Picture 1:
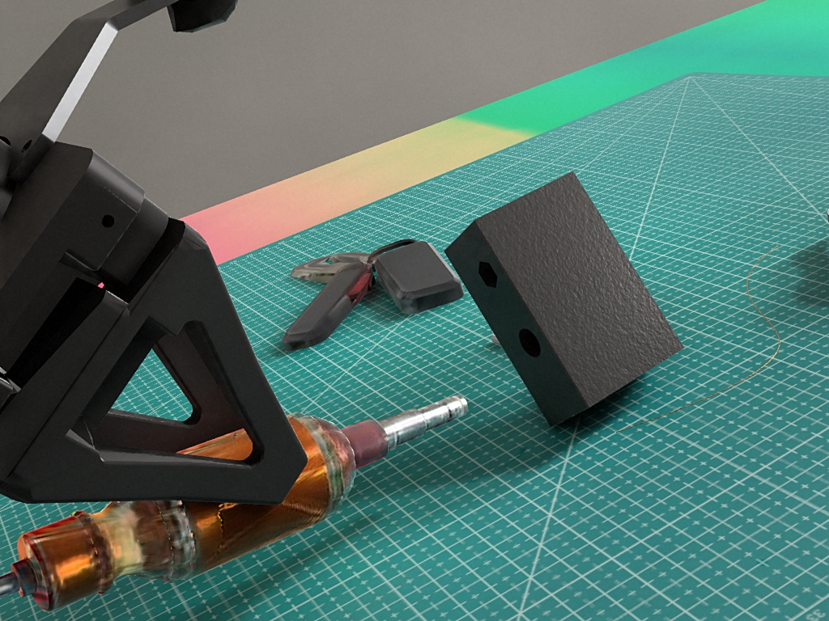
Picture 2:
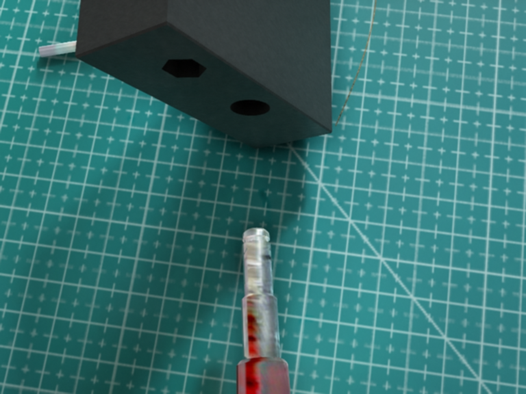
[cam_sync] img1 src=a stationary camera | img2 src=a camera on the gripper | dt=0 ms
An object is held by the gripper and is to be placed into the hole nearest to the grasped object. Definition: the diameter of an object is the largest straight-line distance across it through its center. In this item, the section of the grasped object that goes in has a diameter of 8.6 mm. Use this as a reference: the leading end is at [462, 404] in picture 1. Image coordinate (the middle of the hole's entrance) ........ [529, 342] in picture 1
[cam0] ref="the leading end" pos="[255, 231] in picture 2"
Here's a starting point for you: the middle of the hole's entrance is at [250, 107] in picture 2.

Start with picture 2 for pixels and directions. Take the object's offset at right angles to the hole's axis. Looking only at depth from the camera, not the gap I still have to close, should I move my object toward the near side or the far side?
Toward the near side.
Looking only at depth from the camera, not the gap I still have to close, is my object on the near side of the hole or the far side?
It's on the far side.
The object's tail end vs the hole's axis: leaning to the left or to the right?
Right
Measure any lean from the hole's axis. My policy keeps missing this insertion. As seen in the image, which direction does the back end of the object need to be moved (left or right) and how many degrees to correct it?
Left, 3 degrees
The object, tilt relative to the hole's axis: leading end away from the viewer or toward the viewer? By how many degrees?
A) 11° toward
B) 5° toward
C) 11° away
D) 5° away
C
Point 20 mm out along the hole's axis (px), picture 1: [481, 370]
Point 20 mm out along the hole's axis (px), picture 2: [248, 183]
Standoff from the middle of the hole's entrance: 0.0308 m
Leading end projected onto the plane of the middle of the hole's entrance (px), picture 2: [257, 116]
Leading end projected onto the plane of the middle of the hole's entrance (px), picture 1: [537, 360]
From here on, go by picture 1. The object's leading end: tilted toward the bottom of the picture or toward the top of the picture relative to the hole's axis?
Down
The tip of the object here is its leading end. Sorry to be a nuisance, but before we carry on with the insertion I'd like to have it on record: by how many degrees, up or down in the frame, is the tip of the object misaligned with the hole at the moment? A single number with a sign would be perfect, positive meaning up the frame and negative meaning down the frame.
-7°
